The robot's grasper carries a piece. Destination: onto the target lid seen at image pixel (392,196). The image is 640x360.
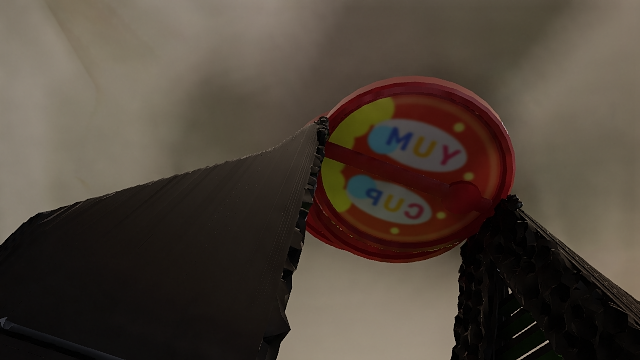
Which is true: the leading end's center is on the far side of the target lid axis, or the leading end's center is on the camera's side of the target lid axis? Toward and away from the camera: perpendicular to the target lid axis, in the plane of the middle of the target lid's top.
Camera's side

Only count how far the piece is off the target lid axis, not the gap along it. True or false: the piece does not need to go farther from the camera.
False

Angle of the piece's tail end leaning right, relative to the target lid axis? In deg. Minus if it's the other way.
0
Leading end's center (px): (406, 170)
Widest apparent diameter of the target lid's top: 184 px
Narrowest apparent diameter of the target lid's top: 148 px
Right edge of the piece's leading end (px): (511, 170)
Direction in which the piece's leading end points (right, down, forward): [0.16, -0.55, 0.82]
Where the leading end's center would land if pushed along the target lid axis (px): (406, 165)
